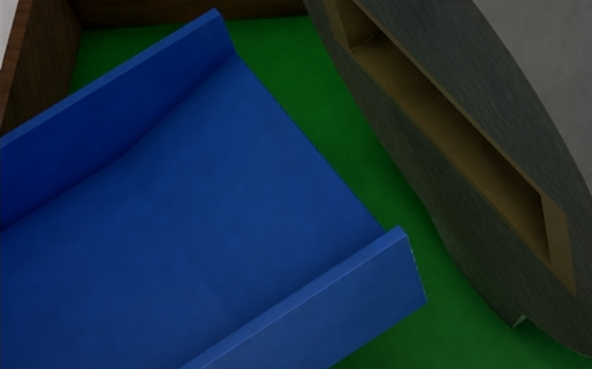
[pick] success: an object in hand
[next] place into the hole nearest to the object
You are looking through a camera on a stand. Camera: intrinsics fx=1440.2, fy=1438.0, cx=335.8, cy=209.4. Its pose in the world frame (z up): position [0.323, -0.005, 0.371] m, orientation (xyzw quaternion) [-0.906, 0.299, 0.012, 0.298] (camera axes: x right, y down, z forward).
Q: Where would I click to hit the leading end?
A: [317, 149]

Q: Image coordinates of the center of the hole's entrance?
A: [435, 115]

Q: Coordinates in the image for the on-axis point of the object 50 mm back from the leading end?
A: [117, 276]

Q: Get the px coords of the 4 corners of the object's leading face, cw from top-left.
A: [214, 6], [407, 234], [428, 302], [244, 79]

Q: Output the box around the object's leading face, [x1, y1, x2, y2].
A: [214, 6, 428, 302]

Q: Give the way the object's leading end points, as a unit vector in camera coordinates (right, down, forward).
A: [0.83, -0.54, 0.16]

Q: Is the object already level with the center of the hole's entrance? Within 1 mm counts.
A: no

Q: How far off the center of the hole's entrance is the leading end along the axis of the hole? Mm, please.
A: 28 mm

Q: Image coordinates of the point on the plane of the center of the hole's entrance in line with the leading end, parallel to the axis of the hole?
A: [424, 78]

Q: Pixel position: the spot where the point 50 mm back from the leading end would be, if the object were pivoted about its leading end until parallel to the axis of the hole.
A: [119, 279]

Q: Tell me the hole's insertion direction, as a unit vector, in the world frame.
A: [1.00, 0.00, 0.00]

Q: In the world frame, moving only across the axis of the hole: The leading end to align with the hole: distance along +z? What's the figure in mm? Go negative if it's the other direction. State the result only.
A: -12

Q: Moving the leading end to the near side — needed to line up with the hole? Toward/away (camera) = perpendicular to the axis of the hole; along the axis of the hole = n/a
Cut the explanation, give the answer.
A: no

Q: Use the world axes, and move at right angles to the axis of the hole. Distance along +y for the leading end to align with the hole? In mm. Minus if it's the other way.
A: -1

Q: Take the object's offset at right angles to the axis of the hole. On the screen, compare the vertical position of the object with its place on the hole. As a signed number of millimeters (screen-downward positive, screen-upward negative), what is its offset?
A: -8 mm

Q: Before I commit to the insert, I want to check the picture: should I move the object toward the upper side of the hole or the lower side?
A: Move it toward the lower side in the picture.

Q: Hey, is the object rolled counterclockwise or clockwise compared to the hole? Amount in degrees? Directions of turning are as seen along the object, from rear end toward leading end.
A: counterclockwise, 0.9°

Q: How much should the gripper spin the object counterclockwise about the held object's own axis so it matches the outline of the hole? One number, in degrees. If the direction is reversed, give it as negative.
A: -0.9

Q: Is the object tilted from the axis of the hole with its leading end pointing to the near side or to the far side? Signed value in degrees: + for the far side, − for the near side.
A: 0.0

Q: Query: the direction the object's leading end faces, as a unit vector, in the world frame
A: [1.00, -0.01, -0.01]
